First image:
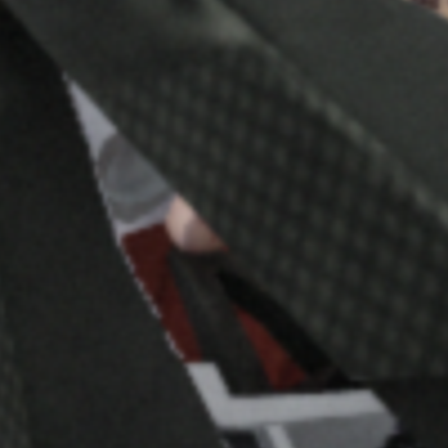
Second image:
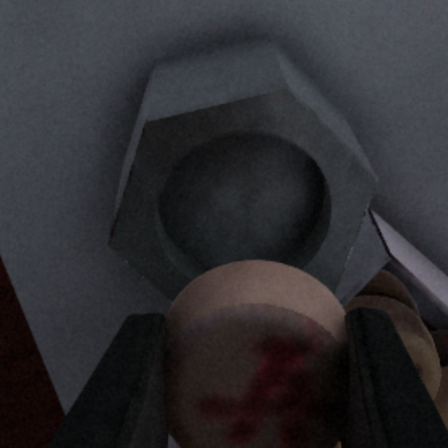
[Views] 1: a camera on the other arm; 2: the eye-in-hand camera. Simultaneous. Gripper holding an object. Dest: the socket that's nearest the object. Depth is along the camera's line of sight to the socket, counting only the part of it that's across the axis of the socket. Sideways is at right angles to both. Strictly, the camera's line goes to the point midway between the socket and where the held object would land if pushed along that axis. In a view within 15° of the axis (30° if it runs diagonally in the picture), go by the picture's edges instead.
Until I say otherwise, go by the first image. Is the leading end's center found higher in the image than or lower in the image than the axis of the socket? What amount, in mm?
Higher, 3.2 mm

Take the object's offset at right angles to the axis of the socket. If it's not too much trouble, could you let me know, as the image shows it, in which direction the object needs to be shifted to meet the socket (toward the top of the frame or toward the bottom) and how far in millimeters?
Toward the bottom of the frame, 3.2 mm

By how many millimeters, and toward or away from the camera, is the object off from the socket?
5.2 mm away from the camera.

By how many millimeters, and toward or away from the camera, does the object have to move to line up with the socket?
5.2 mm toward the camera.

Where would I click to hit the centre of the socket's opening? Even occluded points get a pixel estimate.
[150, 161]

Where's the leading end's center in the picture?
[205, 199]

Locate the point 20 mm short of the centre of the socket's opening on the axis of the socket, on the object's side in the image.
[185, 196]

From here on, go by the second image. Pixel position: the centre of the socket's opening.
[244, 213]

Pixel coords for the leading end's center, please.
[256, 339]

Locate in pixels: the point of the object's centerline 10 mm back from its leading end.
[255, 396]

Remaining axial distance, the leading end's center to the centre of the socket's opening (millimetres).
22.0 mm

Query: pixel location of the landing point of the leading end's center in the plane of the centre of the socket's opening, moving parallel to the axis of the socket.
[244, 247]

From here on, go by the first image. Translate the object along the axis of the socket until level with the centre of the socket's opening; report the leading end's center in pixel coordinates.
[166, 160]
